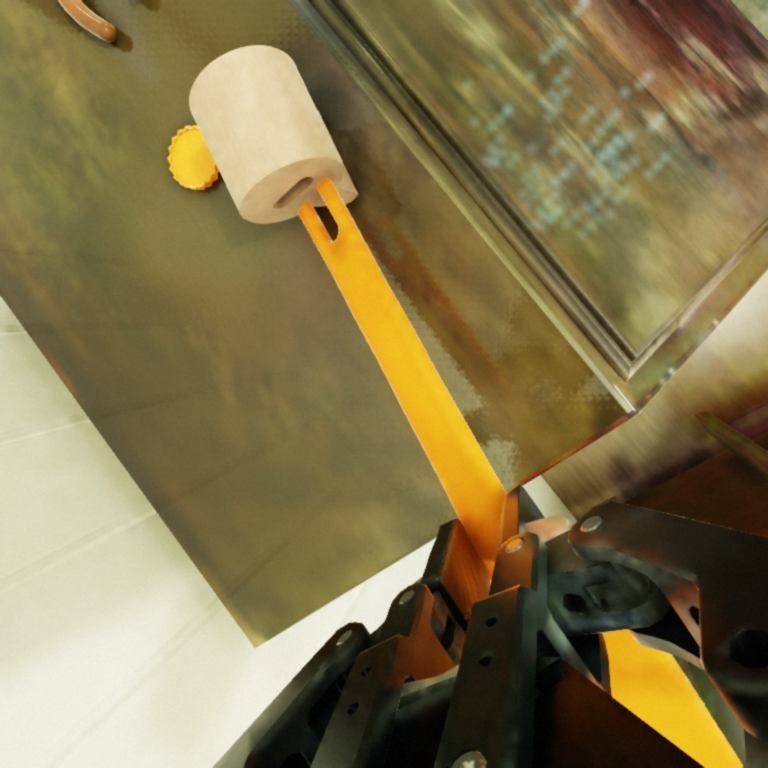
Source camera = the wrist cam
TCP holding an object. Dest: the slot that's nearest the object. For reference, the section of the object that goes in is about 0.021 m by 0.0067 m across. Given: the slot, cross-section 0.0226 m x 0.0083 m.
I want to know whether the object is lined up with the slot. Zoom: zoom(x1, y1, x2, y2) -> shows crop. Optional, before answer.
zoom(190, 90, 460, 360)
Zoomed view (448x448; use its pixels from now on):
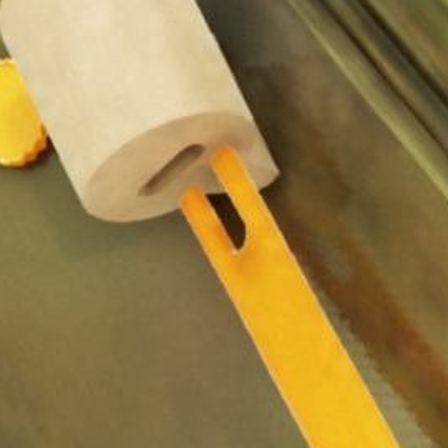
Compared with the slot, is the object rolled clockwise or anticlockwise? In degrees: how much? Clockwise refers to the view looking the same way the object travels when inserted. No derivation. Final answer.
0 degrees
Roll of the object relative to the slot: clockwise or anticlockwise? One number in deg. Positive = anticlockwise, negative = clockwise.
0
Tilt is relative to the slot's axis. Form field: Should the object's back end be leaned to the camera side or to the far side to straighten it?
The back end should be leaned 15° to the far side.
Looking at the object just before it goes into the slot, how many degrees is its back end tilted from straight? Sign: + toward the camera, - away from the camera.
+15°
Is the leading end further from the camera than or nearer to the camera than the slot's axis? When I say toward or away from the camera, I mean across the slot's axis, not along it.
Further
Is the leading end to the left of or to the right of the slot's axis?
Right
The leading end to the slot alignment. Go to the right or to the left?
Left
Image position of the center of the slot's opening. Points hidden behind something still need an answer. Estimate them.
(171, 171)
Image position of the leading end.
(204, 174)
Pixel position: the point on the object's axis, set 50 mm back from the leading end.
(292, 331)
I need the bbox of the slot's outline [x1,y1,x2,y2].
[137, 144, 204, 196]
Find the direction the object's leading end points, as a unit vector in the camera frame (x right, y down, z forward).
[-0.45, -0.85, 0.25]
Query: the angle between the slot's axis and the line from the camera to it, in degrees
66 degrees
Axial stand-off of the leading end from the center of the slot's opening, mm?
3.5 mm
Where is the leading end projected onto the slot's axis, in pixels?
(177, 184)
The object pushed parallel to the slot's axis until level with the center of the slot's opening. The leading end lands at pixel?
(198, 161)
